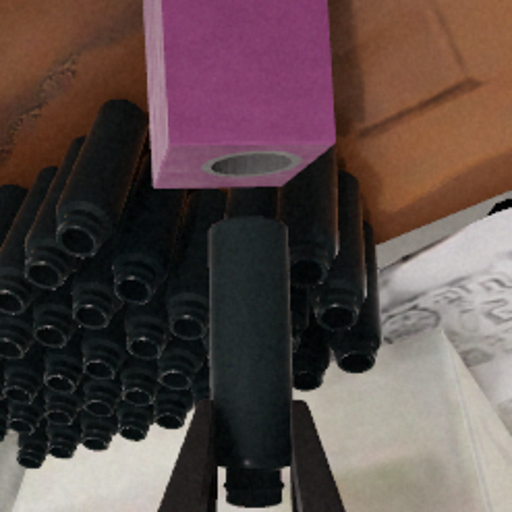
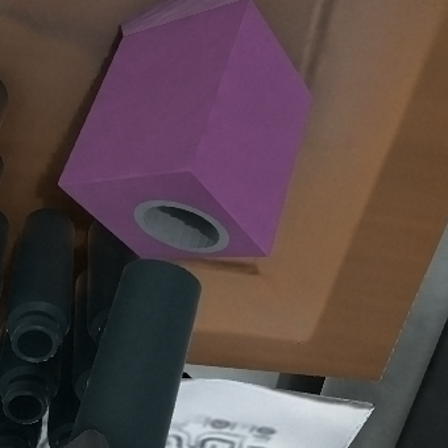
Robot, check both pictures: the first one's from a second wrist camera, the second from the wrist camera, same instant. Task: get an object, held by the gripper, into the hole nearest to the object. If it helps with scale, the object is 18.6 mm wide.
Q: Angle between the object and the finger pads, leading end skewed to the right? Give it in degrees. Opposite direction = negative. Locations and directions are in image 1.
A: -0.6
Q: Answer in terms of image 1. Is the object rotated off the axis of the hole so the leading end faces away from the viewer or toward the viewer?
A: Away
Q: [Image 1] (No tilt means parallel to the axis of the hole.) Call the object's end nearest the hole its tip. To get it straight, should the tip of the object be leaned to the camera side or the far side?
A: Lean it 8.0° to the camera side.
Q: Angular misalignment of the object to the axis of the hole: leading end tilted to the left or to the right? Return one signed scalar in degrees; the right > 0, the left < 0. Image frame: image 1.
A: 1.8
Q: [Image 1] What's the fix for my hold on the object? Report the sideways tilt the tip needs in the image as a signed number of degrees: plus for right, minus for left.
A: -1.8°
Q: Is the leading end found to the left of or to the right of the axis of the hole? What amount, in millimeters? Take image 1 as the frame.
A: 2 mm left
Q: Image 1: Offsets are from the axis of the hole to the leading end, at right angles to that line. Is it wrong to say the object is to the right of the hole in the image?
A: Yes
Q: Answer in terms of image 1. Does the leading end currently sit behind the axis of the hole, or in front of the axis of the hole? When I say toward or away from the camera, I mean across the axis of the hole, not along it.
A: In front
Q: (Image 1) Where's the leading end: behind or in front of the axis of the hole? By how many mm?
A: 2 mm in front
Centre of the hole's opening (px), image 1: (251, 165)
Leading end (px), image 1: (248, 227)
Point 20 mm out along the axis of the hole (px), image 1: (255, 247)
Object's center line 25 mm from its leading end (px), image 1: (250, 331)
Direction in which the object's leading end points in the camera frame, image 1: [-0.01, -0.99, 0.15]
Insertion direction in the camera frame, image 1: [-0.06, -1.00, 0.01]
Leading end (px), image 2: (162, 279)
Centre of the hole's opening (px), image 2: (180, 227)
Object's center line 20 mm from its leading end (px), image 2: (140, 357)
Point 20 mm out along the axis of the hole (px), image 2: (155, 301)
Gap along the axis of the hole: 15 mm
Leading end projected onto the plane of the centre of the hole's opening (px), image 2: (181, 223)
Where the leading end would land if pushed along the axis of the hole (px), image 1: (244, 163)
